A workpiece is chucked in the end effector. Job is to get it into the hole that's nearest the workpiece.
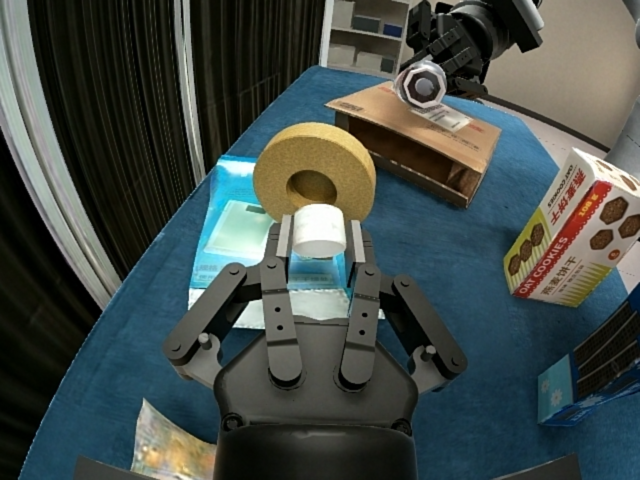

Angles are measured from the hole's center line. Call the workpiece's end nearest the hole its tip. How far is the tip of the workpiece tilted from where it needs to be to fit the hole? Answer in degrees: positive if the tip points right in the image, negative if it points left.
-17.2°
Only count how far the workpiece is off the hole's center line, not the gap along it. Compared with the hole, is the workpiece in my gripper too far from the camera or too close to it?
It's too close to the camera.
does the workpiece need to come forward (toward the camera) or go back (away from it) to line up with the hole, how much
back, 8 mm
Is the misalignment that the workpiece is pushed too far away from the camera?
No
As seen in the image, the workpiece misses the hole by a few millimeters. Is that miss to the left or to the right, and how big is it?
To the right, 10 mm
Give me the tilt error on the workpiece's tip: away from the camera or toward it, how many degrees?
Toward the camera, 19.7°
